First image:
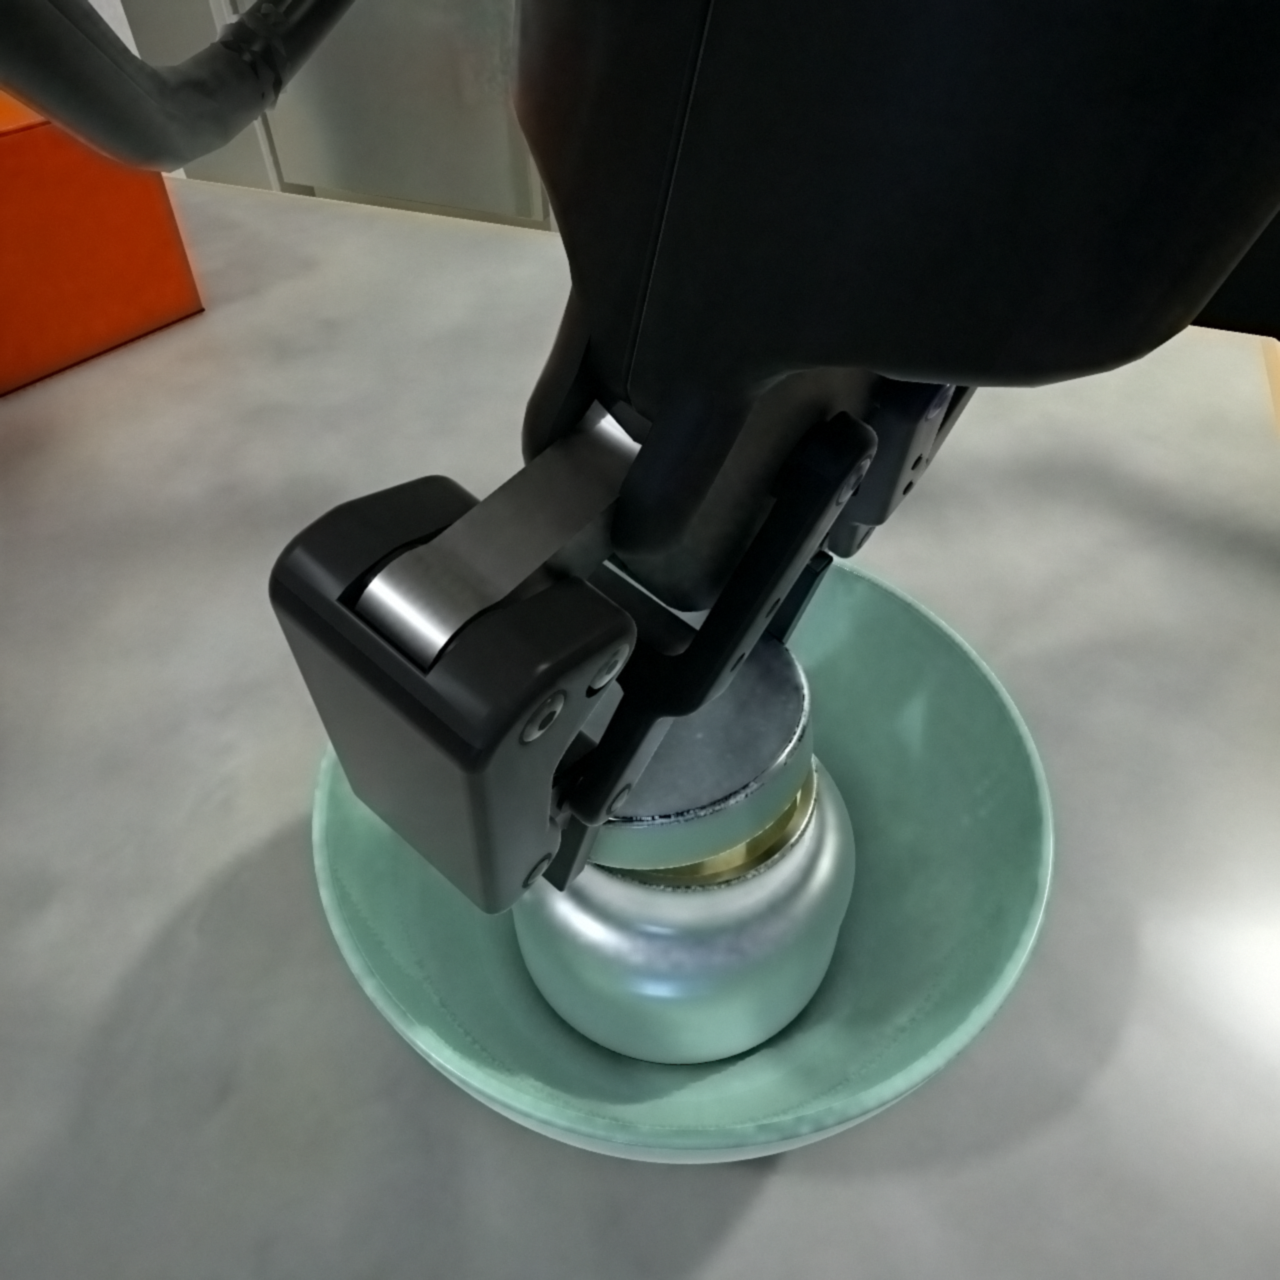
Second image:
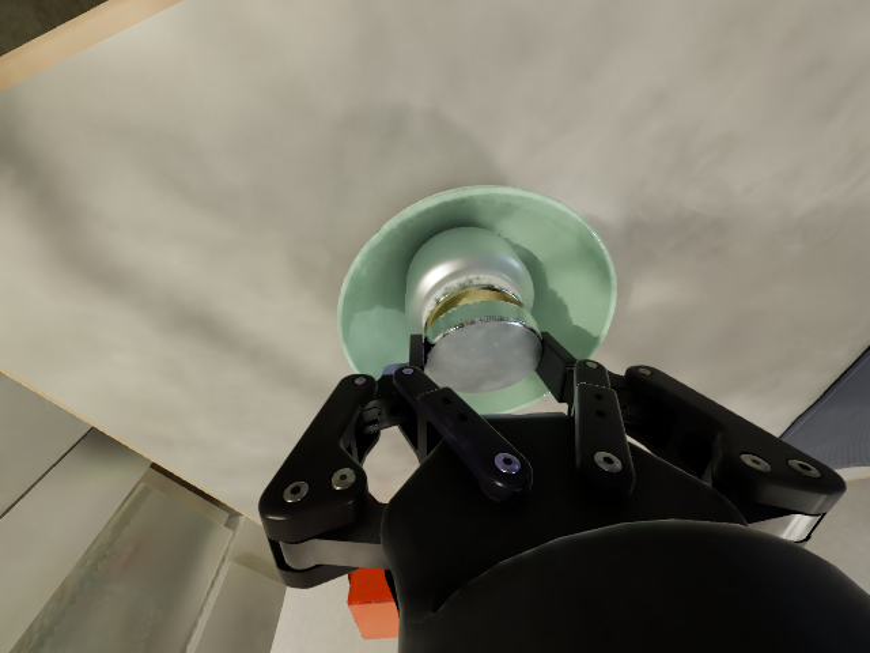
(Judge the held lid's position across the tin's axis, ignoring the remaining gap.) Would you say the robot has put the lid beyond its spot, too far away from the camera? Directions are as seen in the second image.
Yes
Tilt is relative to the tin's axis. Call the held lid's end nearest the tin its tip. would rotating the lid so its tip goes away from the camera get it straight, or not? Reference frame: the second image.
yes
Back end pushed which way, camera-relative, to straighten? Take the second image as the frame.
Toward the camera.
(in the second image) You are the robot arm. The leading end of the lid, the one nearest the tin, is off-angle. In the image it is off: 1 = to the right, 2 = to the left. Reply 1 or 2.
1
